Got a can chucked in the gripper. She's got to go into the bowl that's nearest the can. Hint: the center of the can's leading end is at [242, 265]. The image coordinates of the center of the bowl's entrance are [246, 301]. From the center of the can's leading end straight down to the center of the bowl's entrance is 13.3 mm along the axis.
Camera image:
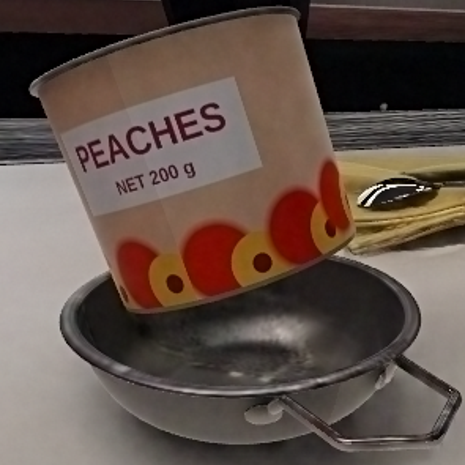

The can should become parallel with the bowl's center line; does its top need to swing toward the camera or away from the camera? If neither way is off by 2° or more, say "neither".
toward
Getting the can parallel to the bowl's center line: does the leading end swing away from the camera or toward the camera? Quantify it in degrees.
10° away
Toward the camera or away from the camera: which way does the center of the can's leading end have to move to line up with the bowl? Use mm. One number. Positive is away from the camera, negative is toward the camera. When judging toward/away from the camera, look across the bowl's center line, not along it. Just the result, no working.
7.0
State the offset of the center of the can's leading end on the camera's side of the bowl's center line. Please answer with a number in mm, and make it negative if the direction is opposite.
7.0
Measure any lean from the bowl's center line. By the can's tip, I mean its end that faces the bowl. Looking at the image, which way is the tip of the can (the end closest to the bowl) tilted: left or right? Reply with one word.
right
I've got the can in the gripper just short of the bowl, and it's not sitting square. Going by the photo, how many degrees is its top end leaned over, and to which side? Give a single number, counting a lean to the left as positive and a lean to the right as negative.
18°
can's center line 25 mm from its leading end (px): [210, 174]
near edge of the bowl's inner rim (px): [247, 384]
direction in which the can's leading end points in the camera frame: [0.29, 0.92, 0.28]
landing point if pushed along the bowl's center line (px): [242, 311]
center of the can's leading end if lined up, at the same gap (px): [245, 256]
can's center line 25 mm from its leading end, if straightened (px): [241, 172]
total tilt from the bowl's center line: 20°
